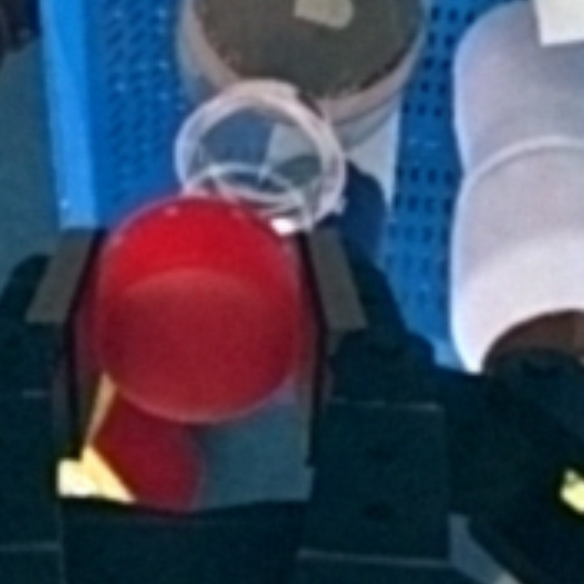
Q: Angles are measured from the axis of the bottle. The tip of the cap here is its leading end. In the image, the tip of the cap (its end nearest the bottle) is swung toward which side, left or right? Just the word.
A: left
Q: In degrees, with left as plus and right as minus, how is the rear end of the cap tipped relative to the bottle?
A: -9°
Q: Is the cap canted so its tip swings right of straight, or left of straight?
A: Left
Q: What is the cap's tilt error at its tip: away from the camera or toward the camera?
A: The tip is off by 12° away from the camera.
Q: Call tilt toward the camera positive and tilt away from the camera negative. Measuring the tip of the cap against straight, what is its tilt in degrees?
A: -12°
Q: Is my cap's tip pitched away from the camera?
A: Yes.
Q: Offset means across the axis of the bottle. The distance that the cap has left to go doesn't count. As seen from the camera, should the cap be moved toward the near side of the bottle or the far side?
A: far
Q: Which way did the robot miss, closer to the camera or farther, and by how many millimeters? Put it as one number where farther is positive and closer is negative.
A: -7 mm
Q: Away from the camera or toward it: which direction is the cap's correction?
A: Away from the camera.
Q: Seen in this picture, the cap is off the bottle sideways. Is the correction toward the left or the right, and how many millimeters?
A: Toward the right, 4 mm
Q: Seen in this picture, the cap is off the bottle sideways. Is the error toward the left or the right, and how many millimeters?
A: Toward the left, 4 mm
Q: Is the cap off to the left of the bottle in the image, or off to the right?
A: It's off to the left.
